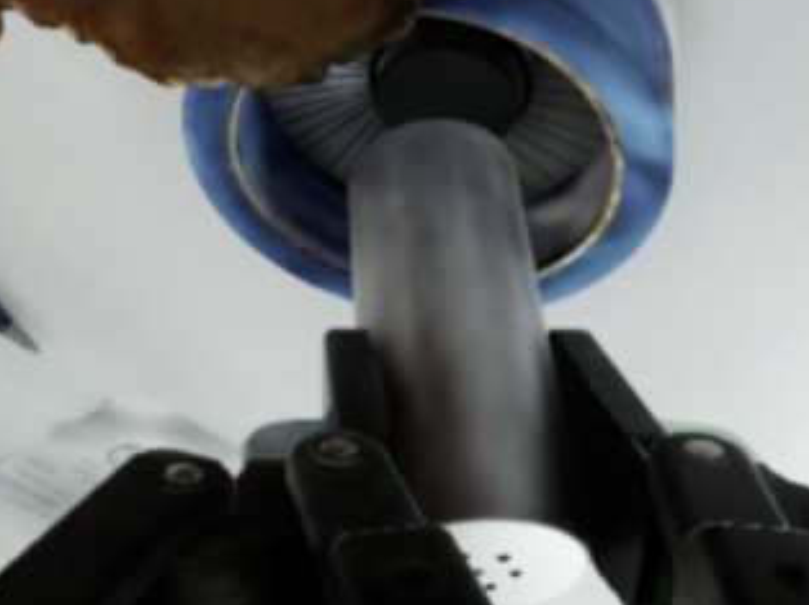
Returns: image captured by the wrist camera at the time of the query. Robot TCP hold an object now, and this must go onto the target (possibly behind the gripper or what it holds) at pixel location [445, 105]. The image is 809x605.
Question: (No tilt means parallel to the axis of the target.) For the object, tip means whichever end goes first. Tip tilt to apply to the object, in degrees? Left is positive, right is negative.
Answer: -12°

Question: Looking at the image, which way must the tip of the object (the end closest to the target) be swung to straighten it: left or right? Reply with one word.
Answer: right

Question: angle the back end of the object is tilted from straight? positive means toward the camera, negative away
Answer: +3°

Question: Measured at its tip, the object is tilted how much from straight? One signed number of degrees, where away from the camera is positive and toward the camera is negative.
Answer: +3°

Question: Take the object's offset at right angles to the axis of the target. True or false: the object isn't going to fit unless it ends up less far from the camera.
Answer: True

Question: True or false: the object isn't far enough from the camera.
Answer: False
